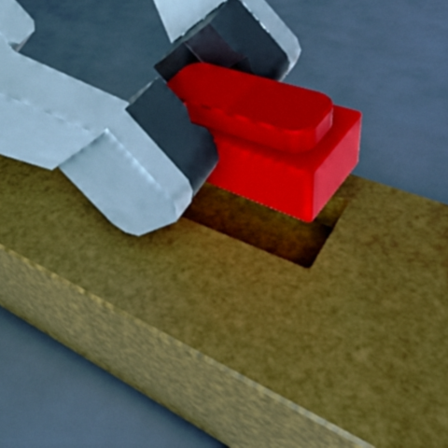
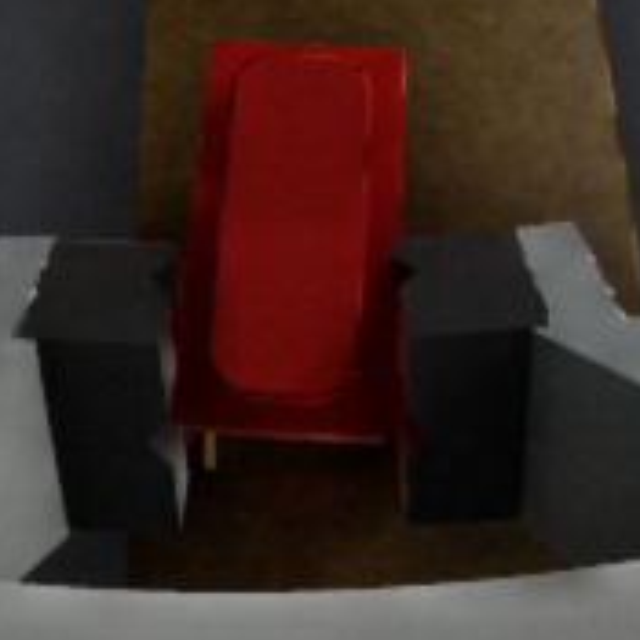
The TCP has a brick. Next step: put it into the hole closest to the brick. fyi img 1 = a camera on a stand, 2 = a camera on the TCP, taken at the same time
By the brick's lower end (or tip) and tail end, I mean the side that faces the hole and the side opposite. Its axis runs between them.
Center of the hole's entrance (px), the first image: (240, 200)
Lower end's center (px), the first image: (246, 159)
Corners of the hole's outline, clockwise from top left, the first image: (186, 145), (349, 200), (309, 269), (140, 199)
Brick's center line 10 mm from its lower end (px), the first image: (243, 114)
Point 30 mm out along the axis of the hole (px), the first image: (245, 66)
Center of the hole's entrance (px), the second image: (300, 295)
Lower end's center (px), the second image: (297, 256)
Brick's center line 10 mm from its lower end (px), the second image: (293, 230)
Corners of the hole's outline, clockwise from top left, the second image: (207, 136), (386, 131), (407, 464), (204, 469)
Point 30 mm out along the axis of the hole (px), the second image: (284, 194)
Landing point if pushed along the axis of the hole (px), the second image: (301, 286)
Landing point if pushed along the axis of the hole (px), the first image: (245, 202)
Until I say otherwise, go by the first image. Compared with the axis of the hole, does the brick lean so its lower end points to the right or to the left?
Right
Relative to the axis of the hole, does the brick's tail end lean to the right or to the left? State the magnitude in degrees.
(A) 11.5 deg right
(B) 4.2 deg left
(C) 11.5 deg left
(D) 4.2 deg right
B
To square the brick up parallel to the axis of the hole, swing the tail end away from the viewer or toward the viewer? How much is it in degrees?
Toward, 1.1 deg
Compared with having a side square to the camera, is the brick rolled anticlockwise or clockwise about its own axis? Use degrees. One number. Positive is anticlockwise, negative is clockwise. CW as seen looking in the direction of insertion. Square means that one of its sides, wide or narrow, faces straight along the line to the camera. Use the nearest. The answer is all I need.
-33.9
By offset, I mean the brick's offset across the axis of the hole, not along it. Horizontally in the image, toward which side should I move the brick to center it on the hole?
The left.
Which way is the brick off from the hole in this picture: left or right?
right
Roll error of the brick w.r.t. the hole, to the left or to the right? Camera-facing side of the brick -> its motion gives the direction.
Left
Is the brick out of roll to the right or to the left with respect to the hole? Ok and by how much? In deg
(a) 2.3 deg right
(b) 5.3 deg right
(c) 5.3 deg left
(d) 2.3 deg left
c
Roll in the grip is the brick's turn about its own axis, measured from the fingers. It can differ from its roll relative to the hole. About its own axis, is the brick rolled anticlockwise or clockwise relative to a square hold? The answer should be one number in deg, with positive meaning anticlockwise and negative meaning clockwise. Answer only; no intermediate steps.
-5.6
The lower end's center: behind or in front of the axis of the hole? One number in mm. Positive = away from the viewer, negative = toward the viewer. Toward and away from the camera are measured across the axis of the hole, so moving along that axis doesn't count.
-0.5
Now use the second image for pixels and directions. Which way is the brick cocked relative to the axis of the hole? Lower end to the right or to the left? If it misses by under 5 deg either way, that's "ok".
ok
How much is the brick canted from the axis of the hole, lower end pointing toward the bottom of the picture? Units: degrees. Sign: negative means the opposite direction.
-4.2
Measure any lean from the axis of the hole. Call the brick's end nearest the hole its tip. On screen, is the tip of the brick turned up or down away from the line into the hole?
up
